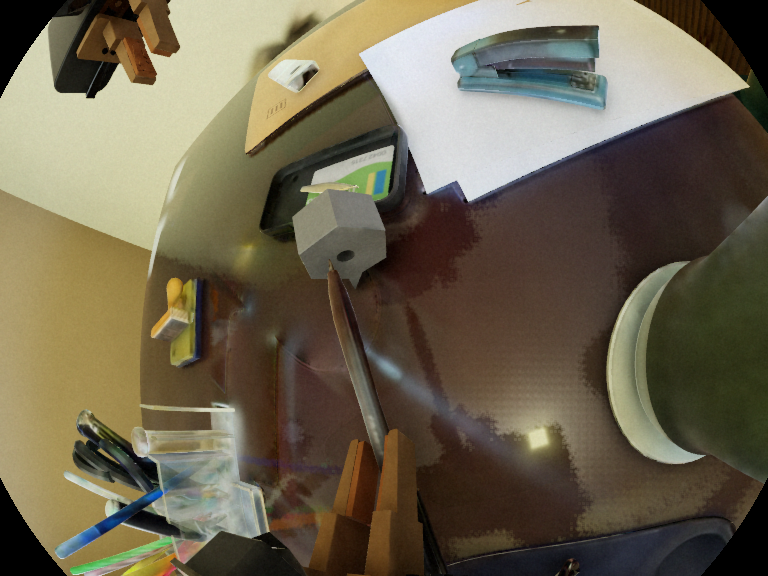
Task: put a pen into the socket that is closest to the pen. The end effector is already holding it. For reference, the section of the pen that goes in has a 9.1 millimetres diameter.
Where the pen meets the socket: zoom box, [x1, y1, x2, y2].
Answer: [280, 230, 380, 330]
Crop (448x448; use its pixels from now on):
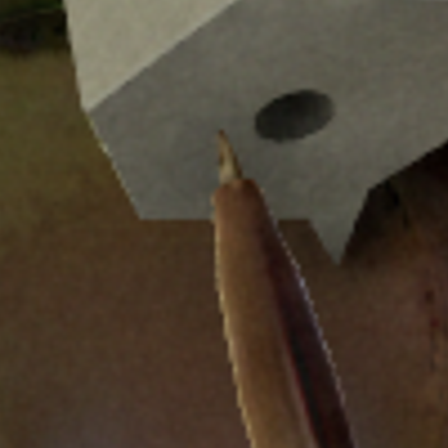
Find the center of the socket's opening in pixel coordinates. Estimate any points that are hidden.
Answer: (294, 116)
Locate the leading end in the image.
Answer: (220, 132)
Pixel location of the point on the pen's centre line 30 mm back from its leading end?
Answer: (281, 362)
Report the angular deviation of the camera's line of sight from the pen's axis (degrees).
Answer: 57°
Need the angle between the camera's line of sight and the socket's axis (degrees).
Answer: 56°
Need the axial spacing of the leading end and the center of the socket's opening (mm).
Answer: 2.3 mm
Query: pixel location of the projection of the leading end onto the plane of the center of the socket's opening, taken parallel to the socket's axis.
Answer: (216, 116)
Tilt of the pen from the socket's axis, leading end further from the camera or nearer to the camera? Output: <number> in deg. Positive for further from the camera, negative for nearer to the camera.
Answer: -1
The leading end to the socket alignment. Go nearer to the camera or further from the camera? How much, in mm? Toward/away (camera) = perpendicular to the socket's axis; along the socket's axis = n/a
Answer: Further, 4.4 mm
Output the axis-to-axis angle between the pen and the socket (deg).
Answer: 1°
